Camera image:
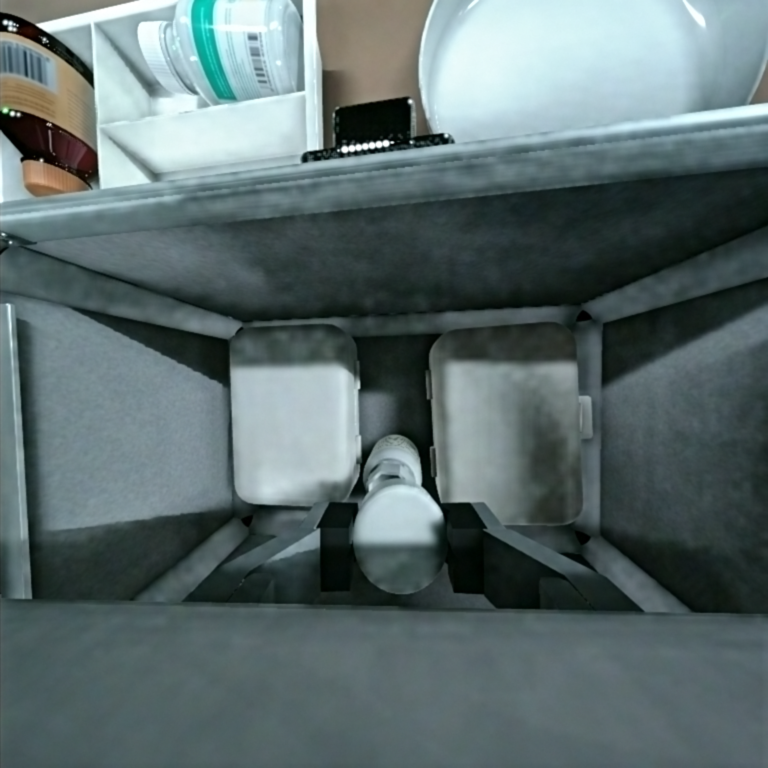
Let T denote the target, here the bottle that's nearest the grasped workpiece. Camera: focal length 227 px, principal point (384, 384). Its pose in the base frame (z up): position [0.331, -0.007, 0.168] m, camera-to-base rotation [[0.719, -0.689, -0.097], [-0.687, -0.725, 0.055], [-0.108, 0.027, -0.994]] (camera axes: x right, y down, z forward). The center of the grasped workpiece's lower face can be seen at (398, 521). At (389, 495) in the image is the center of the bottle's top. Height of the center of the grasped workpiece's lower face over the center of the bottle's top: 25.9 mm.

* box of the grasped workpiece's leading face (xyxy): [357, 478, 439, 569]
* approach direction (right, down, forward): [0.11, -0.03, 0.99]
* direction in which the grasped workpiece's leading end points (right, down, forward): [0.01, 0.24, 0.97]
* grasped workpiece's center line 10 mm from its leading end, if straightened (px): (396, 541)
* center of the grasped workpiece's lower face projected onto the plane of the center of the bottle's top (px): (400, 487)

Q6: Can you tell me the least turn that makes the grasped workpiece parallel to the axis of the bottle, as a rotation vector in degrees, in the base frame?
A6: [8, -15, 0]

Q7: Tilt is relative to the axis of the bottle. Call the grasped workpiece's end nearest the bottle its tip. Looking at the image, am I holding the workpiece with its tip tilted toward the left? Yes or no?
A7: Yes

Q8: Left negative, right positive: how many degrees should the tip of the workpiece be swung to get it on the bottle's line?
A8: 4°

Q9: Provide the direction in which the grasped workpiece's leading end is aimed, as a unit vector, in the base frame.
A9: [-0.26, -0.13, -0.96]

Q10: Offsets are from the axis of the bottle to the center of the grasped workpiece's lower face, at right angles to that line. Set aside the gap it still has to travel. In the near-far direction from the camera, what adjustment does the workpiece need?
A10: Move it farther from the camera.

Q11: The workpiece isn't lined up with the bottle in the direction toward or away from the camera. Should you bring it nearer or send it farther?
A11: Farther

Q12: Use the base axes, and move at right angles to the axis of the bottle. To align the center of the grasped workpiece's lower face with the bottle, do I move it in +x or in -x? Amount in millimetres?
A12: -x, 7 mm

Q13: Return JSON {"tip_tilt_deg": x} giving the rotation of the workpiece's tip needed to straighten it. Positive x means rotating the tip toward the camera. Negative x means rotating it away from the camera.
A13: {"tip_tilt_deg": 16}

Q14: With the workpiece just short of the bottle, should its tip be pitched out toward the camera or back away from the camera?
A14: Out toward the camera
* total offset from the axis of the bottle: 7 mm
